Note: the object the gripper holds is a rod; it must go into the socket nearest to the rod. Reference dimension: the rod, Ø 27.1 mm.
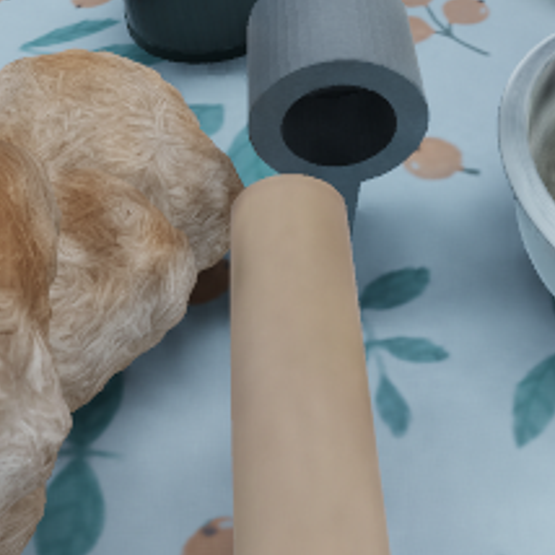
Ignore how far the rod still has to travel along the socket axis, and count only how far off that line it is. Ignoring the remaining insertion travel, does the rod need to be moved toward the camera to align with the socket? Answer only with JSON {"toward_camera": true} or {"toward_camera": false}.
{"toward_camera": false}
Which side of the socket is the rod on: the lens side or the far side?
the lens side
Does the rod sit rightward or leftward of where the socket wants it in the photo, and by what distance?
Leftward, 14.4 mm
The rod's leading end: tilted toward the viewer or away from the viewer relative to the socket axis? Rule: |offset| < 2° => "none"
Away
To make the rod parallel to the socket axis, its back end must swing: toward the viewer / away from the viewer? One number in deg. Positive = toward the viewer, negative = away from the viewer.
-5
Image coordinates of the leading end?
[288, 212]
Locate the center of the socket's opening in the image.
[339, 127]
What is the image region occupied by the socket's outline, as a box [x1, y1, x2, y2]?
[280, 85, 397, 166]
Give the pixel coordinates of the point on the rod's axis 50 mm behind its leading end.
[300, 398]
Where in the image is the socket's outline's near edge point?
[337, 85]
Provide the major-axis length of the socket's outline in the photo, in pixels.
116 px
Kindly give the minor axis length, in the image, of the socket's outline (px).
81 px
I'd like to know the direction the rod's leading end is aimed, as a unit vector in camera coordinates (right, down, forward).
[-0.08, -0.69, 0.72]
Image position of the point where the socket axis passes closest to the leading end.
[350, 225]
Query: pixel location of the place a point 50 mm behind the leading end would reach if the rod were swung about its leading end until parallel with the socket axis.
[299, 408]
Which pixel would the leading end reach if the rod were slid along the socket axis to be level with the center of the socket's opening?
[283, 114]
